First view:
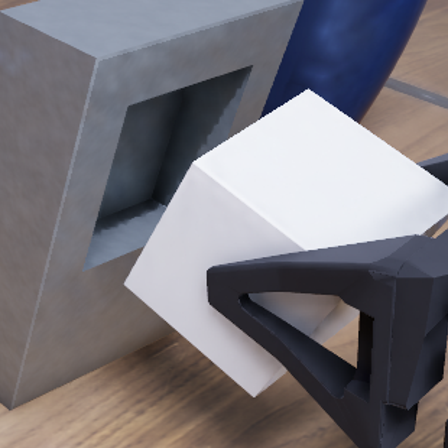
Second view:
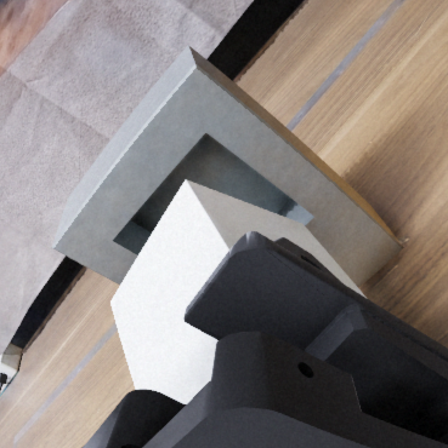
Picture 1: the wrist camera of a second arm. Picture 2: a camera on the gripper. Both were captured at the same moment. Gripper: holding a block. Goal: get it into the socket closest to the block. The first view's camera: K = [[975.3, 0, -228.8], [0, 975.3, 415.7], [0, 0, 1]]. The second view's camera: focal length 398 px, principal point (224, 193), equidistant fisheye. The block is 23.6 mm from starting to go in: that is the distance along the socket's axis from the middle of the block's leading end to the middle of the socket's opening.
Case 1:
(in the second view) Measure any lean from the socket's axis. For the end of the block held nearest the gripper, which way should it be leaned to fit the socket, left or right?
left
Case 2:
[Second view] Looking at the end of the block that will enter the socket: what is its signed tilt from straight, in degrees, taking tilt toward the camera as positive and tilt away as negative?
7°
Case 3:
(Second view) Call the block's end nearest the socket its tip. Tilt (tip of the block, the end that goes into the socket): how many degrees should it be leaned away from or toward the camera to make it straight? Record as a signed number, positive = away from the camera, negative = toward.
7°
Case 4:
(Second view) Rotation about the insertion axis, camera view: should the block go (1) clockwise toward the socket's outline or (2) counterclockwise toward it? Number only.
1
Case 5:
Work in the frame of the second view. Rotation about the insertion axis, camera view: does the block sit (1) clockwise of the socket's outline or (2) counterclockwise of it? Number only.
2
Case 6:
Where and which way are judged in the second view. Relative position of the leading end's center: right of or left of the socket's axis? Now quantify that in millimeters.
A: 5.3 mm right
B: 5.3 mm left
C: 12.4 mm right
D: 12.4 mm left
B
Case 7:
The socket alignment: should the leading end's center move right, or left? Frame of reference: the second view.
Right
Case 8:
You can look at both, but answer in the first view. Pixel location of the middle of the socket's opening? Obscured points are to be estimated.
(165, 170)
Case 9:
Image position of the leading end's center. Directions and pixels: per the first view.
(211, 191)
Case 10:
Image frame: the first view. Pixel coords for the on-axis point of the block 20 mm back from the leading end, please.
(253, 224)
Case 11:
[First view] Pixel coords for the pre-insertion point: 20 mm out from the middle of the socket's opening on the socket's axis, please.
(206, 193)
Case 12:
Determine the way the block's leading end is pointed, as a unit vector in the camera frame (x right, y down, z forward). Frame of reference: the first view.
[-0.60, -0.70, 0.38]
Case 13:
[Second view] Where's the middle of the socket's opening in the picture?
(215, 229)
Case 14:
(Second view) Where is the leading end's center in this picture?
(209, 262)
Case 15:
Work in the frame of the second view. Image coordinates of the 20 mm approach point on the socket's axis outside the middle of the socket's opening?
(221, 255)
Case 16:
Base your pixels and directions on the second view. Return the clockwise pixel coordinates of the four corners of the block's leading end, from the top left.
(185, 178), (302, 223), (227, 318), (109, 301)
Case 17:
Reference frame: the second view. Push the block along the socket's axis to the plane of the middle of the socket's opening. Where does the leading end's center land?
(204, 230)
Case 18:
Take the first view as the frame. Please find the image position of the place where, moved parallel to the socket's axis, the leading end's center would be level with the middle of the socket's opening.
(162, 164)
